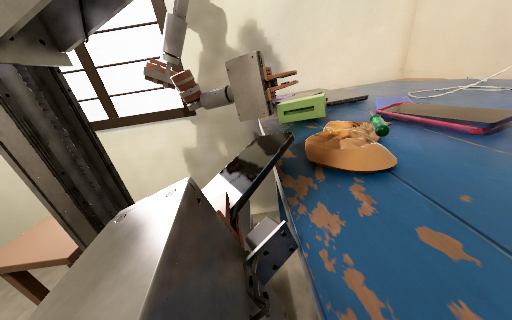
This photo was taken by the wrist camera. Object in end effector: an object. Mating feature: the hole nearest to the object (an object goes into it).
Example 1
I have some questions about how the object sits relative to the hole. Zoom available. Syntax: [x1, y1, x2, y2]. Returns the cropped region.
[180, 80, 340, 240]
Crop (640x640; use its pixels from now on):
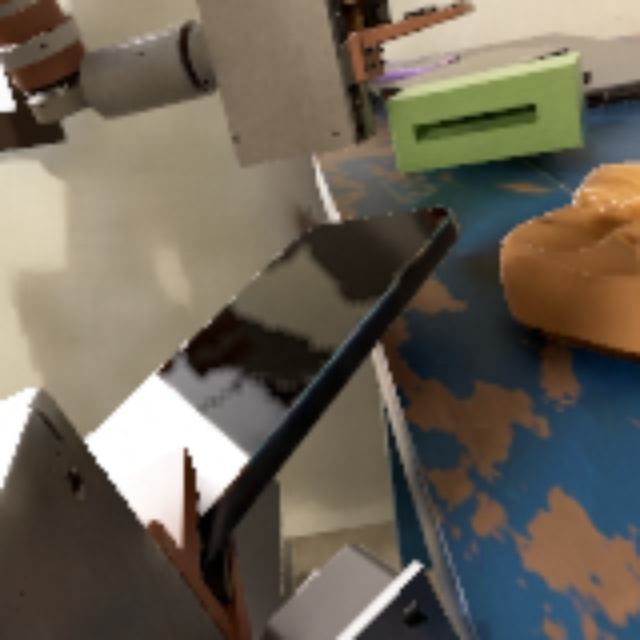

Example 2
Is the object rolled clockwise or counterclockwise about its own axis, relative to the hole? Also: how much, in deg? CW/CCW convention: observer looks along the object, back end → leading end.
6° counterclockwise

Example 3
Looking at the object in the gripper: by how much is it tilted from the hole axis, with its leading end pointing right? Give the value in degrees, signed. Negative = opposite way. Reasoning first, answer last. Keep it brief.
Leading end at (384, 225)
50 mm back along its center line: (319, 295)
If it were straight, that would be at (340, 274)
The difference has a component of 23.0 px left
At about 2.68 px/mm, that's 23.0 / 2.68 = 8.6 mm
Its back end leans asin(8.6 / 50) = 10° that way, so its leading end points right
Answer: 10

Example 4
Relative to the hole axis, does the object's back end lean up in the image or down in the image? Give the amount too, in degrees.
13° down
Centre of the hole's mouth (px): (473, 124)
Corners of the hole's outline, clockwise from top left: (412, 126), (535, 103), (538, 122), (415, 143)
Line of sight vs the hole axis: 17°
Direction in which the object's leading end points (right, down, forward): [0.54, -0.59, 0.61]
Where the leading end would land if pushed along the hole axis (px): (473, 124)
